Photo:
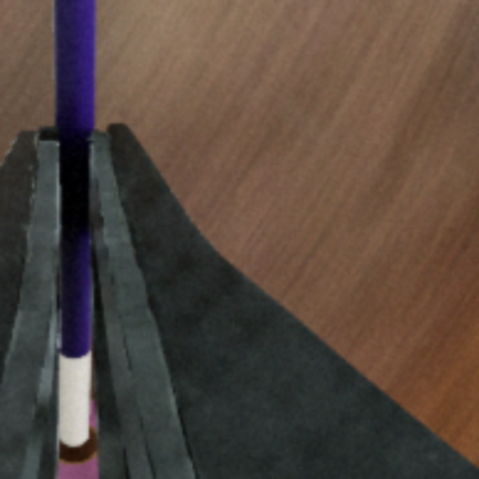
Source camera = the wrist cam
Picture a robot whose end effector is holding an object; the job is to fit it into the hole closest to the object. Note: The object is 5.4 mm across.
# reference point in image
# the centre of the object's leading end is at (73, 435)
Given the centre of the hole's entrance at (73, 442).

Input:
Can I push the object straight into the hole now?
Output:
Not yet. Swing the object's back end 8° closer to the camera, pivoting on its leading end. Then guide it straight in.
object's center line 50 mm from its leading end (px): (74, 239)
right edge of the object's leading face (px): (88, 435)
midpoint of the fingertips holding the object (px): (74, 161)
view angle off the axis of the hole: 27°
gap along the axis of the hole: 2.9 mm
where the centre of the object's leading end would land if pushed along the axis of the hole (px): (73, 441)
